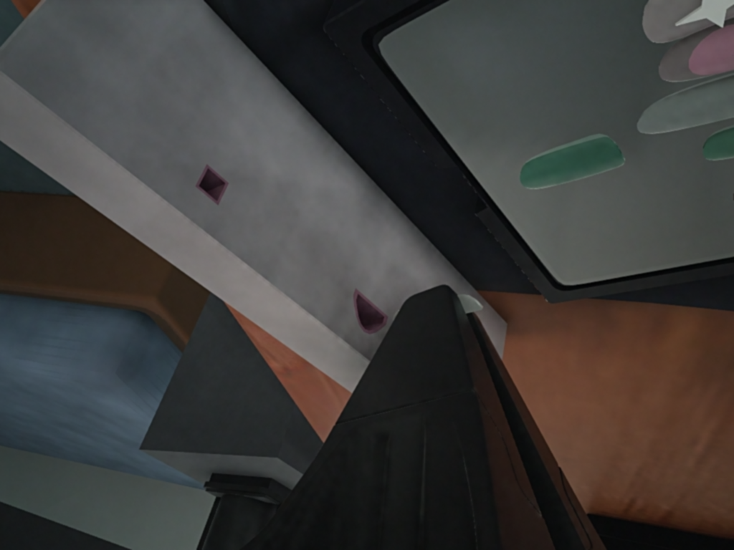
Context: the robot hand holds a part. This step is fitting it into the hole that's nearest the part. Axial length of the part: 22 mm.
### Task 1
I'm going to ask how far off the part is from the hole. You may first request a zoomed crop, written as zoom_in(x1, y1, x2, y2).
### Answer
zoom_in(330, 230, 520, 420)
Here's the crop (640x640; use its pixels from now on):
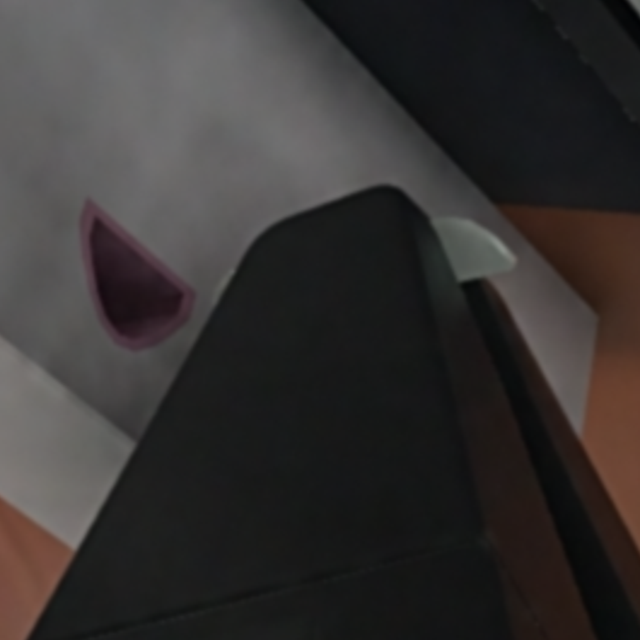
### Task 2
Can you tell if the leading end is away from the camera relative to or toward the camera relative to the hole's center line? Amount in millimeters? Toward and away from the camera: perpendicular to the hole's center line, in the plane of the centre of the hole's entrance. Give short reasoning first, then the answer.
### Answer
Leading end at (219, 304), hole at (129, 294)
Gap along the axis ≈ 7.4 mm
Pushed straight in, it lands at (134, 319)
Its miss has a component of 0.1 px away from the camera
Scale that way ≈ 9.24 px/mm
Offset = 0.1 / 9.24 = 0.0 mm
Answer: 0.0 mm
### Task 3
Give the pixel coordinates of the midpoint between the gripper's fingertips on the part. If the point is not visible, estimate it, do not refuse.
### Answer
(394, 250)
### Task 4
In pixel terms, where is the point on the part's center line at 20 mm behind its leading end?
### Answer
(479, 255)
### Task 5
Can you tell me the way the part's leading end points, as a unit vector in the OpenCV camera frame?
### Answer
[-0.76, 0.19, 0.62]
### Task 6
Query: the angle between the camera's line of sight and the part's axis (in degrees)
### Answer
53°
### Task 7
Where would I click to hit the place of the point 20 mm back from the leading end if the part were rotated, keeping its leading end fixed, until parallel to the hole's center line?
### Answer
(480, 259)
